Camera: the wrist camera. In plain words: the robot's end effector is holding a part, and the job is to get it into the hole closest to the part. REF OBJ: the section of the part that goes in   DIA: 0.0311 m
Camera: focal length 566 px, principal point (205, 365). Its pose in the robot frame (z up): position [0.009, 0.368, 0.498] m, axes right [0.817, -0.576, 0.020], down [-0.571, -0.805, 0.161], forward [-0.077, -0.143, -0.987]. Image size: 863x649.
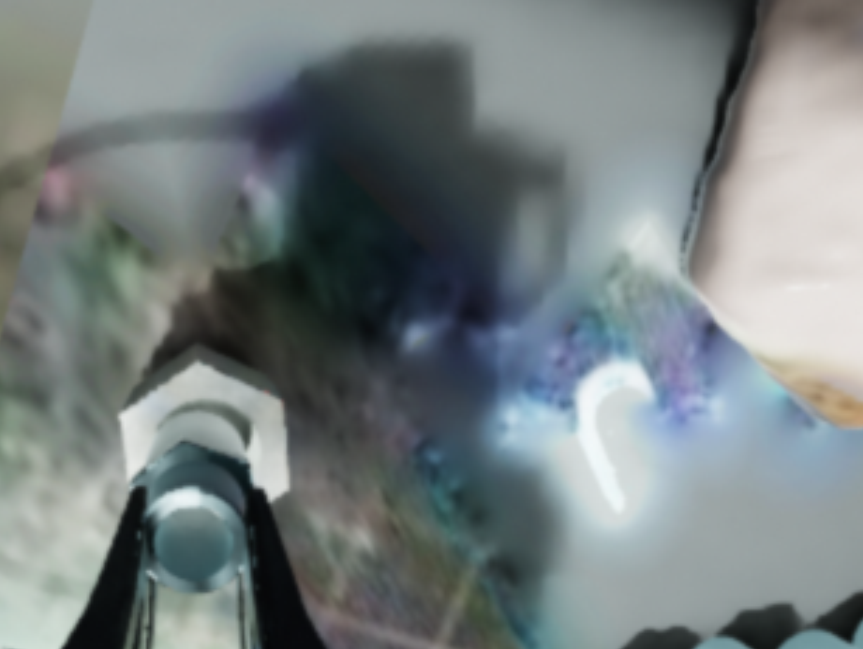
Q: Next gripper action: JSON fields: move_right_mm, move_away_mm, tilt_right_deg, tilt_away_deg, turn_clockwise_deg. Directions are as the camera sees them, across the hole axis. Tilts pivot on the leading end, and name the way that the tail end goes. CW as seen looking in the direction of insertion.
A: {"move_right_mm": 2.8, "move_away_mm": -1.3, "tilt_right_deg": 1, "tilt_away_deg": 1, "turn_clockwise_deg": 0}
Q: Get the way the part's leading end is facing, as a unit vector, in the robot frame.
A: [0.01, -0.02, -1.00]
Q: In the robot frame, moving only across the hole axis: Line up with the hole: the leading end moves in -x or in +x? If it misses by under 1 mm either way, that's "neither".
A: +x
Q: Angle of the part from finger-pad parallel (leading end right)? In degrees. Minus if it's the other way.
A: 0
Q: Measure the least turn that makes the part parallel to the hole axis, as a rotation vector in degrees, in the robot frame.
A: [1, 1, 0]
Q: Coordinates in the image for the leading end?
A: (197, 457)
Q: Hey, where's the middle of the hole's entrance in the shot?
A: (205, 452)
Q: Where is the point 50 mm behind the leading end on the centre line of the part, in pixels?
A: (194, 522)
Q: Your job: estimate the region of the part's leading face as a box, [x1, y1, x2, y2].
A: [149, 410, 245, 502]
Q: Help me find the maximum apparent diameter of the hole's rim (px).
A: 110 px
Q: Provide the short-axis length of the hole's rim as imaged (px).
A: 105 px
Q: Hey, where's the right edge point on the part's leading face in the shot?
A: (245, 455)
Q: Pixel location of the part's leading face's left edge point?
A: (149, 459)
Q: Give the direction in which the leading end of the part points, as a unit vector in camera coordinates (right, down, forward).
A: [0.00, -0.15, 0.99]
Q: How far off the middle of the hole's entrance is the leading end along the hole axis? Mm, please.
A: Hard to tell at this size: probably 0 to 3 mm. A closer look would help.
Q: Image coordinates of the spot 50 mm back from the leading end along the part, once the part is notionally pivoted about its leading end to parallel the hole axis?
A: (198, 524)
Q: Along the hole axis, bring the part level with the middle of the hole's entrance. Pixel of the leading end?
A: (197, 456)
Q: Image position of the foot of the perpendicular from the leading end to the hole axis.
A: (205, 453)
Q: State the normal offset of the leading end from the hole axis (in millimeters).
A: 3 mm
